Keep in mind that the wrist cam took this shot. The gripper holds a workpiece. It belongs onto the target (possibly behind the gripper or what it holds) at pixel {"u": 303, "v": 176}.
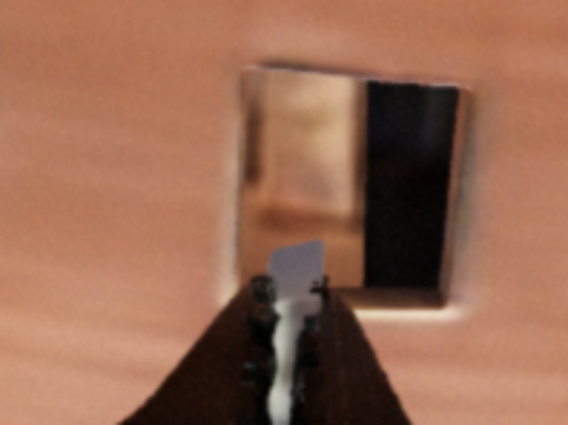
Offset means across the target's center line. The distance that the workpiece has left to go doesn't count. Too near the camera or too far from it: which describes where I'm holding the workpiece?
Too far from it.

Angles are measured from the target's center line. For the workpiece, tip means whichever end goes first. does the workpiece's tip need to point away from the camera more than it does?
yes

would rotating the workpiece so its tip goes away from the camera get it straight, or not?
yes
